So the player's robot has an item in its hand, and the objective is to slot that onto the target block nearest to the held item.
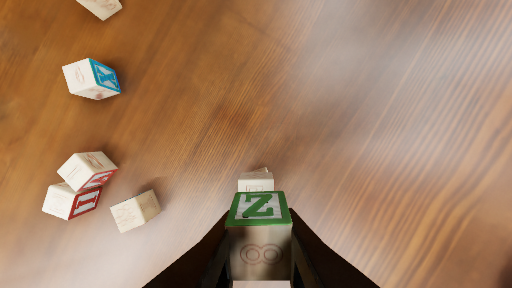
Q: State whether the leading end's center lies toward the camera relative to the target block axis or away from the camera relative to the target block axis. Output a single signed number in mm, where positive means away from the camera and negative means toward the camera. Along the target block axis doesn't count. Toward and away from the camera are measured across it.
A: -1.0
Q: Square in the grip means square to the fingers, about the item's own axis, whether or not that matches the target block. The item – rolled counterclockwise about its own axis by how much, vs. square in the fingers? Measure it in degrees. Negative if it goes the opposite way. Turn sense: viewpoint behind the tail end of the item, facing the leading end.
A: 2
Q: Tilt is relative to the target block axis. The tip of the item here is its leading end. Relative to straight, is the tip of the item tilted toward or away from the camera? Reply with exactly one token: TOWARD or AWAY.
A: TOWARD
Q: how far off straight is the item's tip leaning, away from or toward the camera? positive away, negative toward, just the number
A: -10°
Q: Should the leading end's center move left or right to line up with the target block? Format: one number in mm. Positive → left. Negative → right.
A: 3.7
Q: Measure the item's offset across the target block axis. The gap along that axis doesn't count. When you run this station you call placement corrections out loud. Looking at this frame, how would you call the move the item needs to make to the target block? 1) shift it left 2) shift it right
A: 1
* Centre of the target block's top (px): [256, 197]
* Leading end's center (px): [260, 212]
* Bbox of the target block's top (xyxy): [237, 179, 275, 214]
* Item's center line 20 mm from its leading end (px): [260, 236]
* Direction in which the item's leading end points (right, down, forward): [0.04, -0.19, 0.98]
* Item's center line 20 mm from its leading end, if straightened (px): [260, 230]
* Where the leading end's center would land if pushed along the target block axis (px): [260, 196]
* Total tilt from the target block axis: 10 degrees
